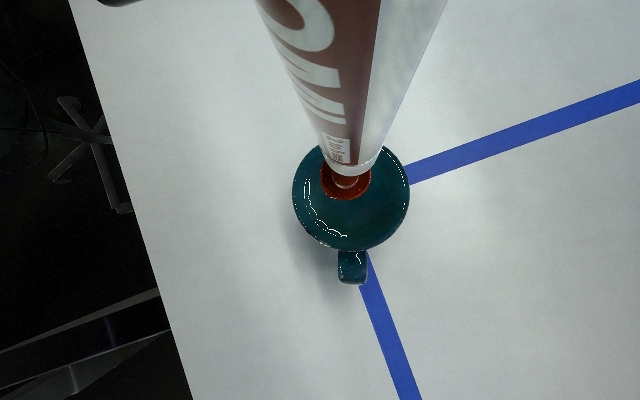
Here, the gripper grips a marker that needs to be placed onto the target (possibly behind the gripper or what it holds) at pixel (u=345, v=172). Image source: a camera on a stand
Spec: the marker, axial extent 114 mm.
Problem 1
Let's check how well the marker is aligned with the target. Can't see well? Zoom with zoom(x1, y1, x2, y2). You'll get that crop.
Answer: zoom(300, 110, 410, 220)
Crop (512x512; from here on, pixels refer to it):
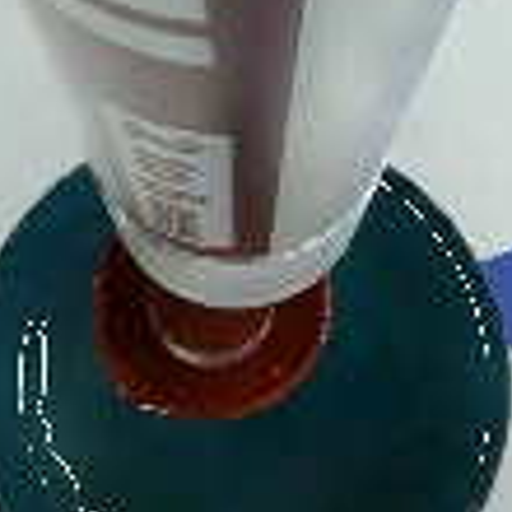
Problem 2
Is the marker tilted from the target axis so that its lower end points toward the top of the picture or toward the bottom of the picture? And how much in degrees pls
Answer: 0.9° down
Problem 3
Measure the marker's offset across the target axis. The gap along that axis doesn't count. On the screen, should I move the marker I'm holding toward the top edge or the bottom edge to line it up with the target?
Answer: bottom
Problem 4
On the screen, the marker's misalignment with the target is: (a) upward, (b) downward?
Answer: (a) upward
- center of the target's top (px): (210, 290)
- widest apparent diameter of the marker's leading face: 255 px
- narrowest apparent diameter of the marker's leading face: 246 px
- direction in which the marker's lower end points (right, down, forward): [0.12, 0.05, 0.99]
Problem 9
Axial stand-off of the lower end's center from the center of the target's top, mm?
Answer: Can't tell exactly when looking along the axis: probably 0 to 8 mm. A side view would settle it.
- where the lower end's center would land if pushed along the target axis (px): (236, 190)
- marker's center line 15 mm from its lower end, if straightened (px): (240, 123)
